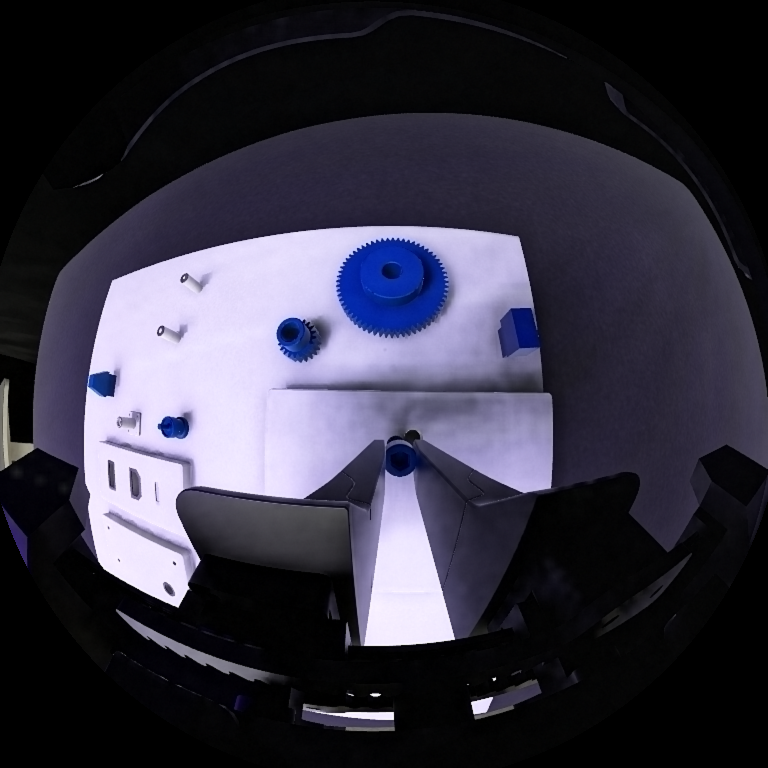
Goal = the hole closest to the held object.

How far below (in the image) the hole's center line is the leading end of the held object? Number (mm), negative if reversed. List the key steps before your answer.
Leading end at x=395, y=444, hole at x=413, y=439
Gap along the axis ≈ 1.7 mm
Pushed straight in, it lands at x=395, y=443
Its miss has a component of 4.7 px toward the bottom of the picture
Scale that way ≈ 2.11 px/mm
Offset = 4.7 / 2.11 = 2.2 mm
Answer: 2.2
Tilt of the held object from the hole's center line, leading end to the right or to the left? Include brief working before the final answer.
Leading end at x=395, y=444
20 mm back along its center line: x=398, y=455
If it were straight, that would be at x=395, y=446
The difference has a component of 2.8 px to the right
At about 2.55 px/mm, that's 2.8 / 2.55 = 1.1 mm
Its tail end leans asin(1.1 / 20) = 3° that way, so its leading end points to the left
Answer: left
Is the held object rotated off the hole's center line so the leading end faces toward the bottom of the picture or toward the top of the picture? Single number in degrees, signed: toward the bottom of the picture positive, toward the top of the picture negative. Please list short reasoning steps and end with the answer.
Leading end at x=395, y=444
20 mm back along its center line: x=398, y=455
If it were straight, that would be at x=395, y=446
The difference has a component of 8.1 px toward the bottom of the picture
At about 2.52 px/mm, that's 8.1 / 2.52 = 3.2 mm
Its tail end leans asin(3.2 / 20) = 9° that way, so its leading end points toward the top of the picture
Answer: -9
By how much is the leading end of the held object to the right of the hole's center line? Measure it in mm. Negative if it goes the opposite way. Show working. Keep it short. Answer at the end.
Leading end at x=395, y=444, hole at x=413, y=439
Gap along the axis ≈ 1.7 mm
Pushed straight in, it lands at x=395, y=443
Its miss has a component of 17.7 px to the left
Scale that way ≈ 2.13 px/mm
Offset = 17.7 / 2.13 = 8.3 mm
Answer: -8.3
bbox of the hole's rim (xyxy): [403, 429, 422, 448]
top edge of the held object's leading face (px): x=395, y=435
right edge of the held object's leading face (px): x=404, y=443
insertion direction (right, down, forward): [0.04, 0.16, 0.99]
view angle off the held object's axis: 13°
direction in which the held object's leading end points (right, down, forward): [-0.01, 0.00, 1.00]
